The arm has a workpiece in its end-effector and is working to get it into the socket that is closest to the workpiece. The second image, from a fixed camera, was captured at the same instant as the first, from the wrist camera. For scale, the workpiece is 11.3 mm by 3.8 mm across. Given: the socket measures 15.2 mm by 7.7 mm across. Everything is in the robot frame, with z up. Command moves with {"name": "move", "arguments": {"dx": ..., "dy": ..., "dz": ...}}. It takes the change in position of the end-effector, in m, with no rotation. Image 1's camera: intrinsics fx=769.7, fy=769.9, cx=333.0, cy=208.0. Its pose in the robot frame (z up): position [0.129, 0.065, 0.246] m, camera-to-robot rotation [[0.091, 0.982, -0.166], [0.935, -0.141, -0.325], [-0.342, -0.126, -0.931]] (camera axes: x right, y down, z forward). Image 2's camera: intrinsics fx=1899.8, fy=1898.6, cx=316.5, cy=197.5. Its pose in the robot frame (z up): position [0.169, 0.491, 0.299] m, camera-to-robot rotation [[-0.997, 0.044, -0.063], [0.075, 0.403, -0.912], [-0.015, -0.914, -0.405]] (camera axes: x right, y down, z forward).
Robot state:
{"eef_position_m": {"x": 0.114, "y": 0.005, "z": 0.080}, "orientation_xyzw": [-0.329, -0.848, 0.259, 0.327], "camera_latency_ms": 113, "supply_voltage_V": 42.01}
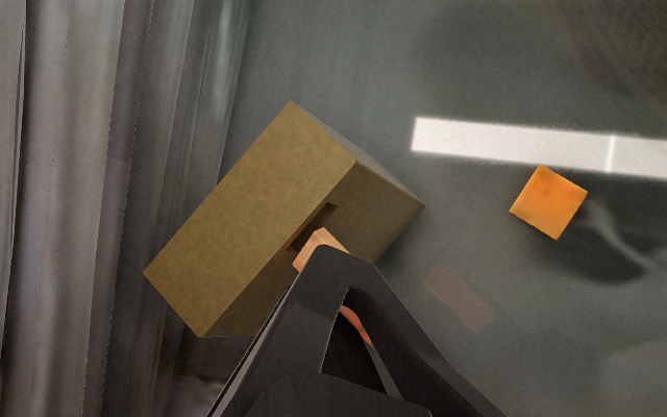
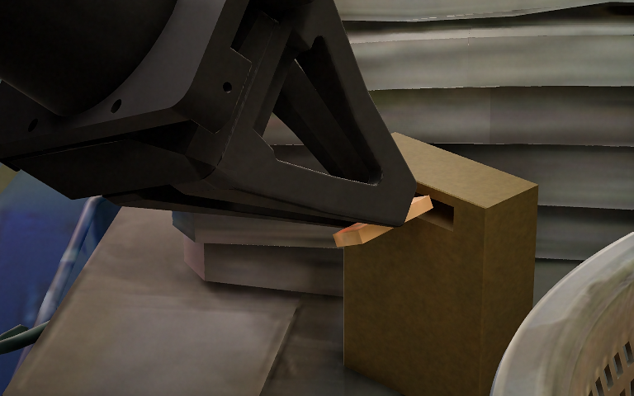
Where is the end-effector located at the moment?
{"x": 0.114, "y": 0.005, "z": 0.080}

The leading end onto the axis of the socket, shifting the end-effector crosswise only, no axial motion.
{"name": "move", "arguments": {"dx": -0.002, "dy": 0.002, "dz": -0.002}}

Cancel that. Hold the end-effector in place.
{"name": "move", "arguments": {"dx": 0.000, "dy": 0.000, "dz": 0.000}}
